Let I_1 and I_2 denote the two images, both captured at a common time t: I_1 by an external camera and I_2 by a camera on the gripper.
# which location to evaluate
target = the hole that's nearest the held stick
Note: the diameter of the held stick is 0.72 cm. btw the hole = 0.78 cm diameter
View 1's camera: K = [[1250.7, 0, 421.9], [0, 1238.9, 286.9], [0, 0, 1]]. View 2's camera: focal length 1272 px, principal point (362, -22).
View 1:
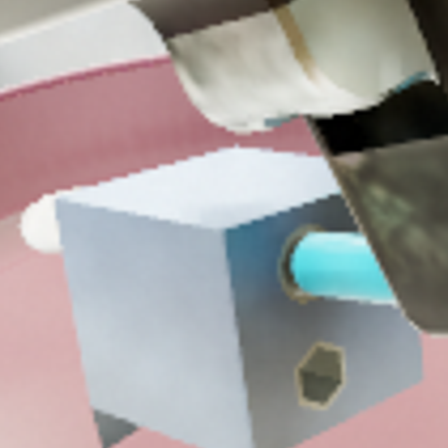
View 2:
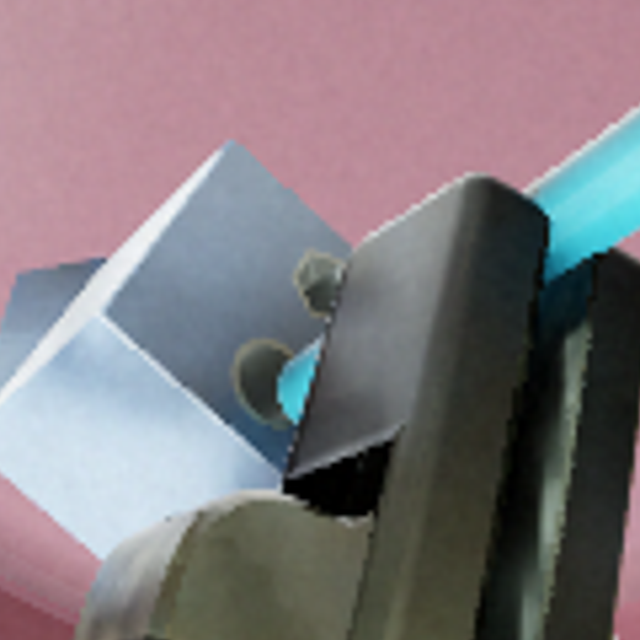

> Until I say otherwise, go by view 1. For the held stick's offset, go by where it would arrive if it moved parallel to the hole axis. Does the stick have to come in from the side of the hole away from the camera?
No
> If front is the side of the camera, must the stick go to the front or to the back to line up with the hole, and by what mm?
To the back, 3.0 mm.
